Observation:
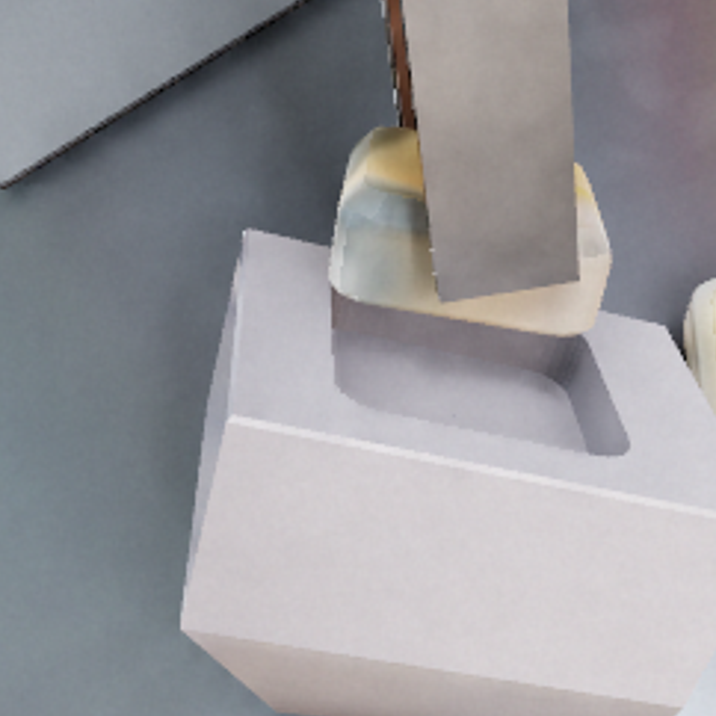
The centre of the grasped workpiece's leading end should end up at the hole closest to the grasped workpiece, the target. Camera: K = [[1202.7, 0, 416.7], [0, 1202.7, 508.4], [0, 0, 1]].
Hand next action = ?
Swing the grasped workpiece's back end 6° right, pivoting on its leading end. Roll it 6° counterclockwise, as seen from its back end. Shift the grasped workpiece 5 mm right and 19 mm towards the camera. Then slide it straight in.

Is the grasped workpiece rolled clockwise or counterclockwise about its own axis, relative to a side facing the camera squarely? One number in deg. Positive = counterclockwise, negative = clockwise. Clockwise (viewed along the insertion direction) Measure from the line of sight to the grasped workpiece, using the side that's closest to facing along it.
+5

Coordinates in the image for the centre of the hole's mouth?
(473, 359)

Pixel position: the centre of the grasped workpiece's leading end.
(460, 270)

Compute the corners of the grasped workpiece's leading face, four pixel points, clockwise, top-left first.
(342, 205), (571, 246), (597, 345), (324, 299)

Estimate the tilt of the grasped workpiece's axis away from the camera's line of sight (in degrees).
69

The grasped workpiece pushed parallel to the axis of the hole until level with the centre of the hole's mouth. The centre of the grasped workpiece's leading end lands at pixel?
(453, 290)

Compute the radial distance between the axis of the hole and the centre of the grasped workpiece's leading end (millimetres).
20
